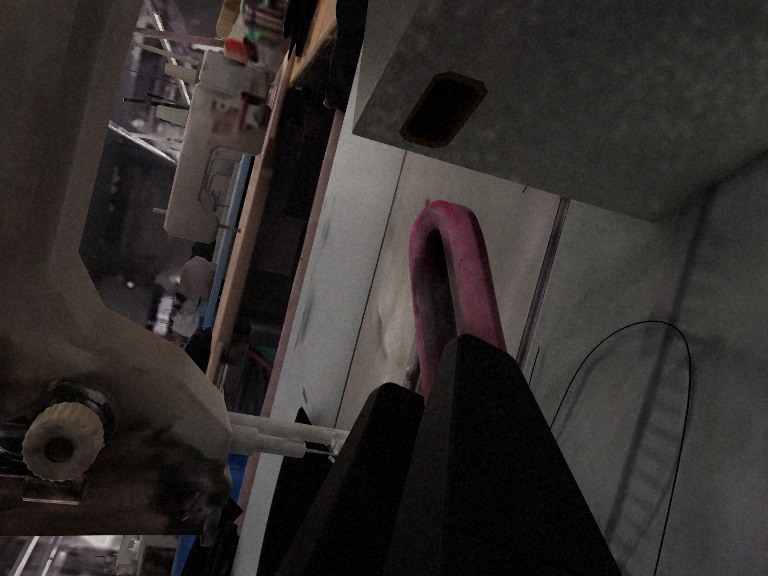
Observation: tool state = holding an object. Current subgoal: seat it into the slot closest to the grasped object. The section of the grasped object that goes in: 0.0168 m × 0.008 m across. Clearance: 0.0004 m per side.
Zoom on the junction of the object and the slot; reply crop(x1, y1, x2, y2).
crop(250, 10, 600, 360)
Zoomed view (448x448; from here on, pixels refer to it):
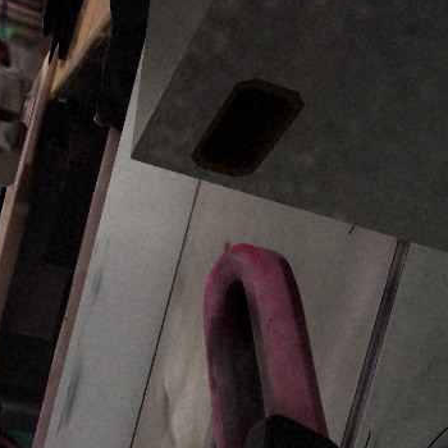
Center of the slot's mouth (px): (245, 132)
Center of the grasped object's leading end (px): (240, 253)
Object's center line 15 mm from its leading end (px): (256, 343)
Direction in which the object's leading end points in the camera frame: [-0.11, -0.90, 0.43]
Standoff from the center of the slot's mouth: 16.0 mm
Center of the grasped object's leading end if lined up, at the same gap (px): (240, 223)
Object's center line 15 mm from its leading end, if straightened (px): (235, 344)
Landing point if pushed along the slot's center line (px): (245, 165)
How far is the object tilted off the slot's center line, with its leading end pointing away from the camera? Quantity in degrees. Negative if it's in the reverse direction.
0
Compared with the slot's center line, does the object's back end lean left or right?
Right
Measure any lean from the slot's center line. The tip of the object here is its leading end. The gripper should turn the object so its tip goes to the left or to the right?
So the tip goes to the right.
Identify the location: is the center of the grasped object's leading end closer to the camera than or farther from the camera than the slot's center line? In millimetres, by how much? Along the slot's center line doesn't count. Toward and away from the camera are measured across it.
7.8 mm farther
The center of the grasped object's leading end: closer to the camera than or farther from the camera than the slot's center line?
Farther
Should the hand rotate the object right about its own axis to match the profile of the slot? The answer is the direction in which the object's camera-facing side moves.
No
